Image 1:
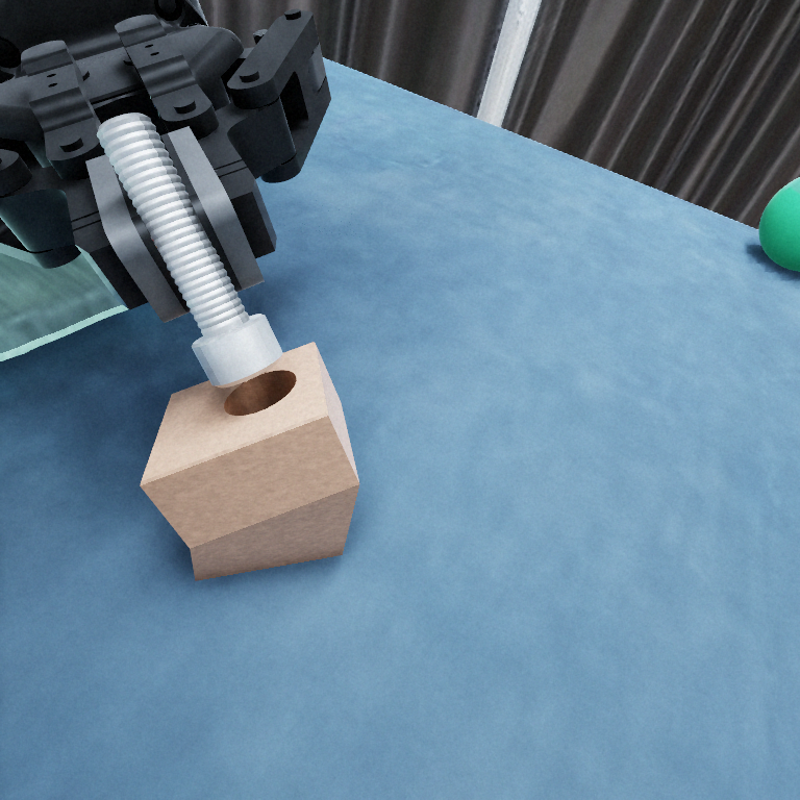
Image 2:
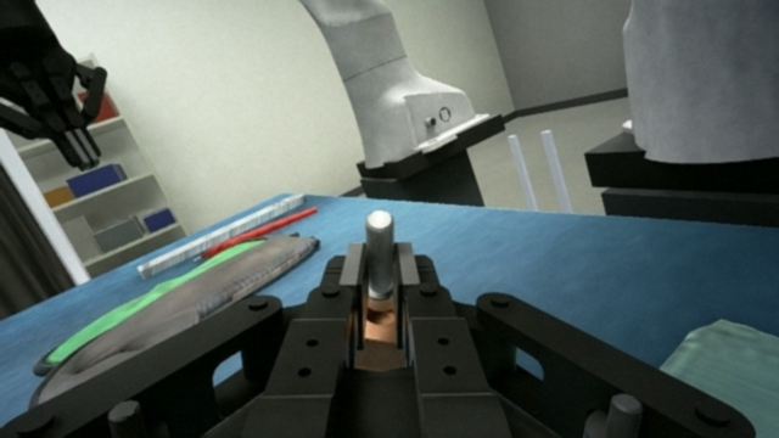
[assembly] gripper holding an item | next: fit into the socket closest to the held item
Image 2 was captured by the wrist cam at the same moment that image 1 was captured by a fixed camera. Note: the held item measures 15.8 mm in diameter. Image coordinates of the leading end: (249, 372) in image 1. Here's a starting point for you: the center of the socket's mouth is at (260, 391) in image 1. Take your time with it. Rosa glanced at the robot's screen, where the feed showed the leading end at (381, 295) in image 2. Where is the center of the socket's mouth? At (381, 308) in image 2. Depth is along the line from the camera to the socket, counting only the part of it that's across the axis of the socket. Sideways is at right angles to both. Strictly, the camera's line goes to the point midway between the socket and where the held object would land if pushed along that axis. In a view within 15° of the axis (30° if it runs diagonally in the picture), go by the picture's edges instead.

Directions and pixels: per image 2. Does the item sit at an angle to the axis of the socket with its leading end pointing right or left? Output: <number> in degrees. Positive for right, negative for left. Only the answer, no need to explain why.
0

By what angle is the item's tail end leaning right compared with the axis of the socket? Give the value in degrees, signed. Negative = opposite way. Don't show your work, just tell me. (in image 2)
0

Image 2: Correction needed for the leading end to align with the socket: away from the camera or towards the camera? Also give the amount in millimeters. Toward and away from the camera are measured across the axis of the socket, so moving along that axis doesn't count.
towards, 1.9 mm

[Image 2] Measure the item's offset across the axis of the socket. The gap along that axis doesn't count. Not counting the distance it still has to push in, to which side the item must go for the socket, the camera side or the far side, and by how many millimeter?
To the camera side, 1.9 mm.

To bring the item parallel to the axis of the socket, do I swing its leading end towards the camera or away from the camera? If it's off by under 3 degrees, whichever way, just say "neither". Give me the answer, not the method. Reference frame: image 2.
towards

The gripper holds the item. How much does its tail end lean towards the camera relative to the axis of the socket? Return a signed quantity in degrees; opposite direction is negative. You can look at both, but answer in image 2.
12
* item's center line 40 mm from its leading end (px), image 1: (150, 177)
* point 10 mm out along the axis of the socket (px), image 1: (239, 353)
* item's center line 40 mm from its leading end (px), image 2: (380, 236)
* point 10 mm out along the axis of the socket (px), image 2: (381, 292)
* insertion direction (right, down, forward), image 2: [-0.01, 0.80, 0.61]
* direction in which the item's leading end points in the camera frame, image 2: [0.00, 0.65, 0.76]
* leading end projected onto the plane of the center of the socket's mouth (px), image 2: (381, 305)
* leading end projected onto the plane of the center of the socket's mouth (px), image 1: (262, 395)
